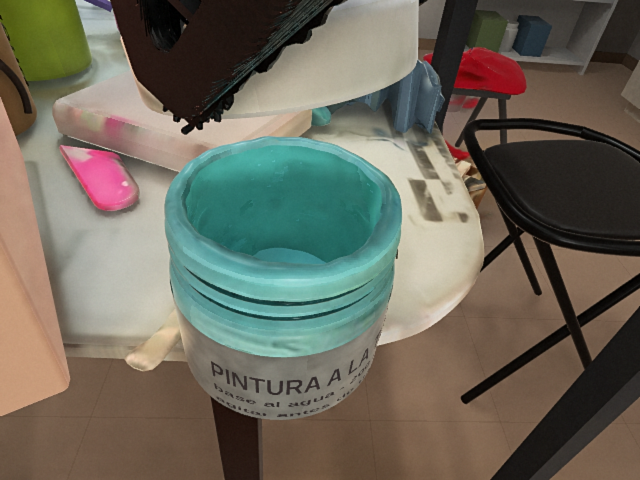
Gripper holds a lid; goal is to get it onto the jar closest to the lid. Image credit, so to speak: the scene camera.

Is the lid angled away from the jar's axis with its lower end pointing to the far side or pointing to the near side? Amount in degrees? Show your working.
If it were straight, the lid would be seen about 69° from end-on
It's seen about 77° from end-on
Its top leans 77 - 69 = 8° to the far side, so its lower end points to the near side
Final answer: 8° to the near side

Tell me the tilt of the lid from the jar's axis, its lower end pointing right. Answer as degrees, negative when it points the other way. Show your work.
Lower end at [279, 71]
10 mm back along its center line: [272, 29]
If it were straight, that would be at [280, 30]
The difference has a component of 7.7 px left
At about 4.16 px/mm, that's 7.7 / 4.16 = 1.9 mm
Its top leans asin(1.9 / 10) = 11° that way, so its lower end points right
Final answer: 11

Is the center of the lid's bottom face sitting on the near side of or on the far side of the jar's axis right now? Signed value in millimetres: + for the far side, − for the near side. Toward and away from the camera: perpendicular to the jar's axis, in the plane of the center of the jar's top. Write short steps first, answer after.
Lower end at [279, 71], jar at [287, 190]
Gap along the axis ≈ 30.1 mm
Pushed straight on, it lands at [278, 172]
Its miss has a component of 18.6 px to the far side
Scale that way ≈ 1.92 px/mm
Offset = 18.6 / 1.92 = 9.7 mm
Final answer: 9.7

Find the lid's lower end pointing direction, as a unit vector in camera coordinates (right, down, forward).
[0.11, 0.82, 0.56]

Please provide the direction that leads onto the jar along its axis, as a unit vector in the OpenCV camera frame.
[-0.08, 0.75, 0.66]

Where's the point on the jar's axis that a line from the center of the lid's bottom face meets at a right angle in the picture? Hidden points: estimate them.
[291, 87]

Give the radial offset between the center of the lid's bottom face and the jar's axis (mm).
10.1
